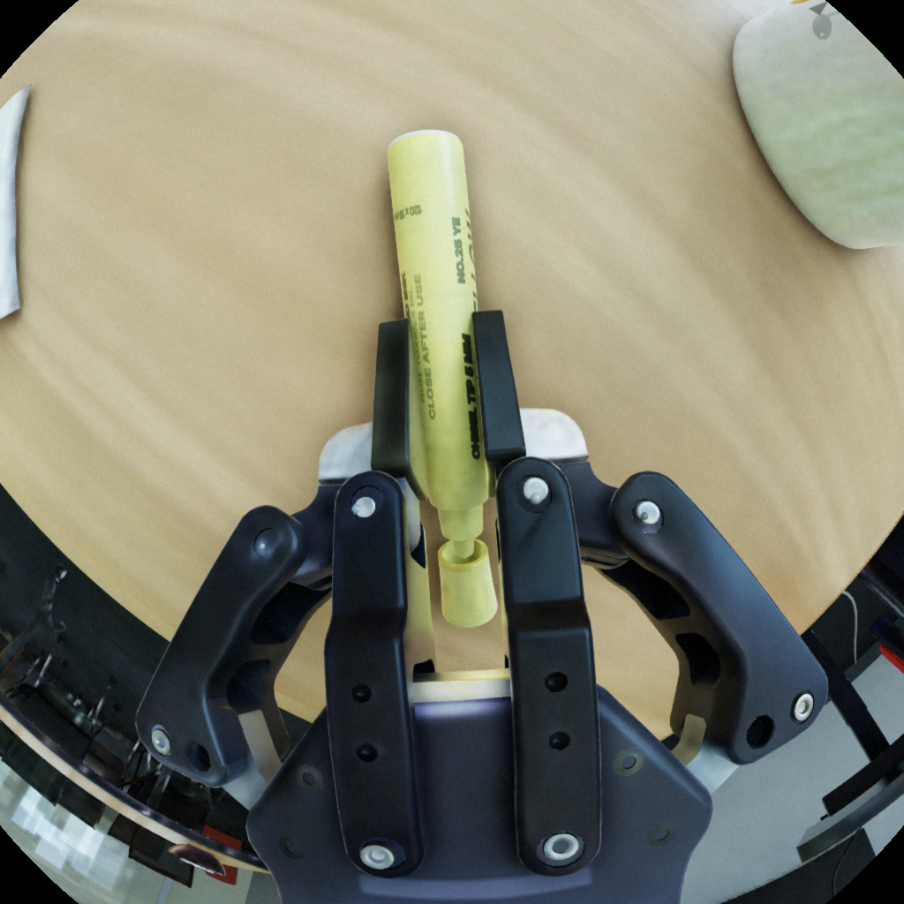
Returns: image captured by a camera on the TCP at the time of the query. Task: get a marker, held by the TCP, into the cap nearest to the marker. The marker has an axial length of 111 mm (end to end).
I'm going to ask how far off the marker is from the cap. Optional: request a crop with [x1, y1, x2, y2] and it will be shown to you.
[410, 410, 600, 600]
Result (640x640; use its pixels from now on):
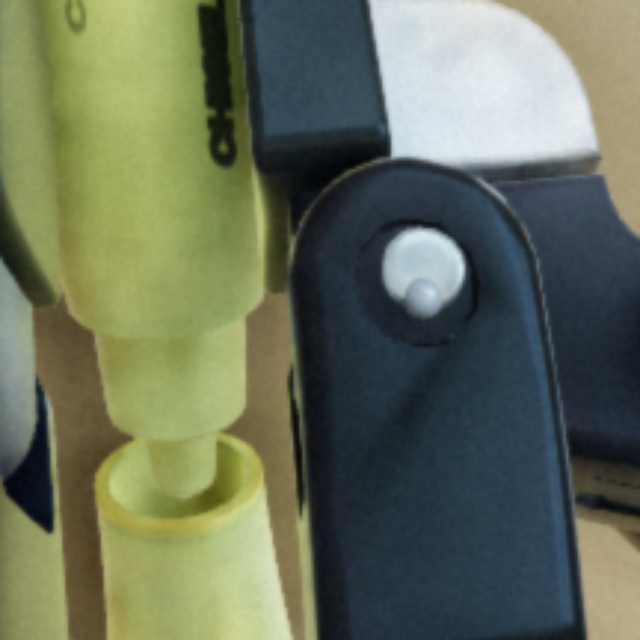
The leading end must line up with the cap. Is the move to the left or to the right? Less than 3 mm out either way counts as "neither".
neither
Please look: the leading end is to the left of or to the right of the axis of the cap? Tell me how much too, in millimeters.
0 mm
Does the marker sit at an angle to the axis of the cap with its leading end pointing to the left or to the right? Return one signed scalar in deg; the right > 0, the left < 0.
-1
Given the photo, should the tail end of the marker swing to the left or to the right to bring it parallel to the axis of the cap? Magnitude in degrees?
Left, 1°
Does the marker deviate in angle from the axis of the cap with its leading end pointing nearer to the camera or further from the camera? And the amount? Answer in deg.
Nearer, 4°
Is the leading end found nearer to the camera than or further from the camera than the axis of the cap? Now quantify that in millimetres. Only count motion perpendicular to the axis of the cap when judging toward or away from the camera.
Nearer, 7 mm
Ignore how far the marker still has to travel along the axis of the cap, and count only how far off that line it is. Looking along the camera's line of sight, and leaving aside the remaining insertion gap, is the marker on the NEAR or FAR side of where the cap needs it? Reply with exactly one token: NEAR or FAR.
NEAR
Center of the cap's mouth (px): (178, 475)
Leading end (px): (185, 498)
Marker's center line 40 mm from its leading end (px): (142, 39)
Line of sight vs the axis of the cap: 54°
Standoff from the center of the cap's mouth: 3 mm
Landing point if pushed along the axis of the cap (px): (188, 522)
